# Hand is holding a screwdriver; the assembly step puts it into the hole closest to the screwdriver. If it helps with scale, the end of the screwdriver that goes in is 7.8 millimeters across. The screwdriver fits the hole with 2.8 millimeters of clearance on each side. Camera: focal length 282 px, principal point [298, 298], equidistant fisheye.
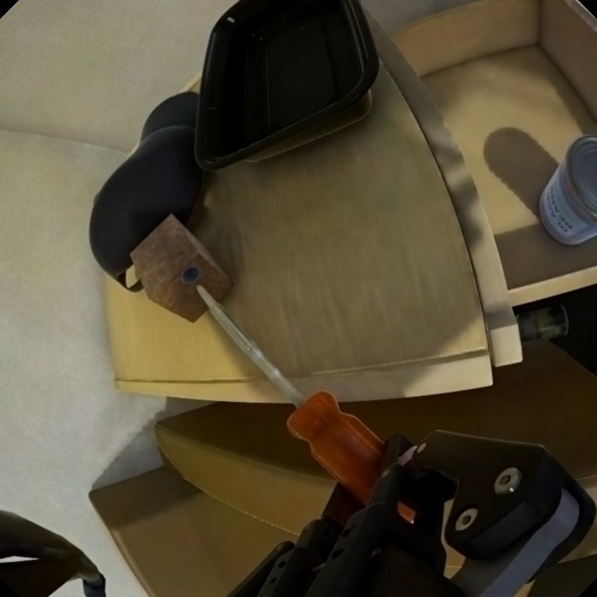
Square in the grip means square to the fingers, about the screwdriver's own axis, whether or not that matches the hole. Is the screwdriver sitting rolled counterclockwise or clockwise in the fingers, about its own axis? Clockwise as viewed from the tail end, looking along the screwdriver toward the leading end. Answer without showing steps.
Clockwise
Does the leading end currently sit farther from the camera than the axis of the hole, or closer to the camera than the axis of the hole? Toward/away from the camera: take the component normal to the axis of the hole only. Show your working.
Leading end at [197, 285], hole at [191, 274]
Gap along the axis ≈ 15.9 mm
Pushed straight in, it lands at [187, 270]
Its miss has a component of 5.1 px closer to the camera
Scale that way ≈ 0.98 px/mm
Offset = 5.1 / 0.98 = 5.2 mm
=> Closer
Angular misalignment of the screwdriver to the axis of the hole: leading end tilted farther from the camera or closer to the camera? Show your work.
Leading end at [197, 285]
50 mm back along its center line: [243, 340]
If it were straight, that would be at [236, 343]
The difference has a component of 1.3 px farther from the camera
At about 0.77 px/mm, that's 1.3 / 0.77 = 1.7 mm
Its tail end leans asin(1.7 / 50) = 2° that way, so its leading end points closer to the camera
=> Closer
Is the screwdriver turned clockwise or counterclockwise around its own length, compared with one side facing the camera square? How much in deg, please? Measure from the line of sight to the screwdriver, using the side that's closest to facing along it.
Can't tell exactly from this view: somewhere between 25° clockwise and 7° counterclockwise. I'd look again from closer, or from another side.
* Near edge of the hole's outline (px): [187, 269]
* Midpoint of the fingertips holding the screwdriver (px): [380, 469]
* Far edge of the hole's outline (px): [194, 280]
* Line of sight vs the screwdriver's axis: 52°
